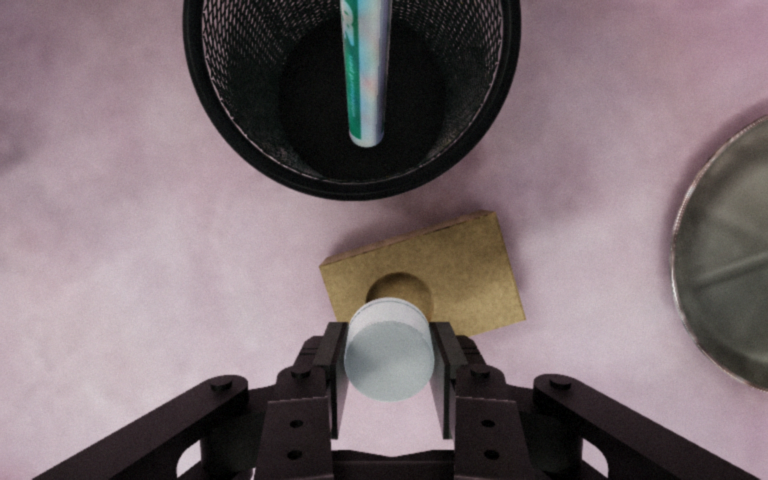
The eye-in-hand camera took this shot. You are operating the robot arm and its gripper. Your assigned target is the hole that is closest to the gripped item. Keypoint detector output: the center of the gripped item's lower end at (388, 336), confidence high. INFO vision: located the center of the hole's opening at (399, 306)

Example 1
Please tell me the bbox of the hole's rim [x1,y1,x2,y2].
[365, 272, 434, 339]
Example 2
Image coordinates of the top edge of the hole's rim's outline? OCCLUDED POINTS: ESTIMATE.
(399, 272)
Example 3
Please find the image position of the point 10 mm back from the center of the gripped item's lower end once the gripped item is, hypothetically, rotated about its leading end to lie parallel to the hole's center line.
(389, 345)
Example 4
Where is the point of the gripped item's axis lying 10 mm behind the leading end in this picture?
(389, 349)
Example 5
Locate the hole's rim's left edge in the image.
(364, 306)
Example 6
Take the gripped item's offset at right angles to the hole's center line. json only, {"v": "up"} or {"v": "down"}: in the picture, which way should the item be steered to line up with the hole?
{"v": "up"}
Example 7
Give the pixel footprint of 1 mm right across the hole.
2.3
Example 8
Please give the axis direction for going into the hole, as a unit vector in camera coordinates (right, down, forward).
[0.01, -0.11, 0.99]
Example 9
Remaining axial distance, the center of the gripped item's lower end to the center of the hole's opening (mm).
Hard to tell from nearly end-on: roughly 20 to 41 mm. A look from the side would help.
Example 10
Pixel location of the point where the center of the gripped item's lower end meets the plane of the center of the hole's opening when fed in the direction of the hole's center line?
(388, 309)
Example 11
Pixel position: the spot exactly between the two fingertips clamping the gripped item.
(389, 355)
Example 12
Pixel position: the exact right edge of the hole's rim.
(434, 306)
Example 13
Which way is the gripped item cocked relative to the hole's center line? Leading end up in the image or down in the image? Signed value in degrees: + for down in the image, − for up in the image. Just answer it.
-8
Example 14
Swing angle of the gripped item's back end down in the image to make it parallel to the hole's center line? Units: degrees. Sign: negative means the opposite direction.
-8
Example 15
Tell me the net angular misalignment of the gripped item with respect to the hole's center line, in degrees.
8
